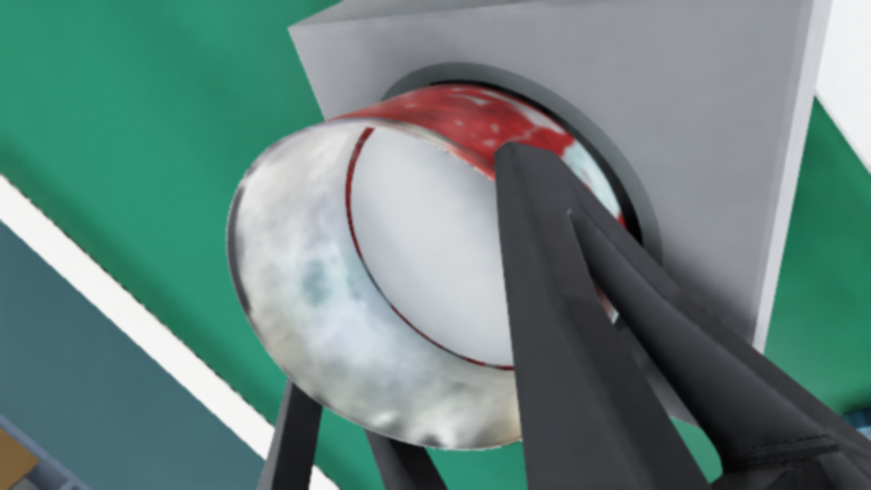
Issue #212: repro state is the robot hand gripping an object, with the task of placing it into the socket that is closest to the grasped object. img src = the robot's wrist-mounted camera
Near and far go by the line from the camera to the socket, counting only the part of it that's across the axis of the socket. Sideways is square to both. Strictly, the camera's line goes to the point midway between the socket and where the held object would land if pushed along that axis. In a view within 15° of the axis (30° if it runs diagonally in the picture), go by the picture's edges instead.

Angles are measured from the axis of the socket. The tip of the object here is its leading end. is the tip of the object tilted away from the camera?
yes
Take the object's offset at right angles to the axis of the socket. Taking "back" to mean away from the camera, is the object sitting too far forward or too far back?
too far forward
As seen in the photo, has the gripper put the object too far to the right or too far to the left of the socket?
It has put it too far to the left.
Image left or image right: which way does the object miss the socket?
Image left
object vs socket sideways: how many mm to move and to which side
1 mm, right
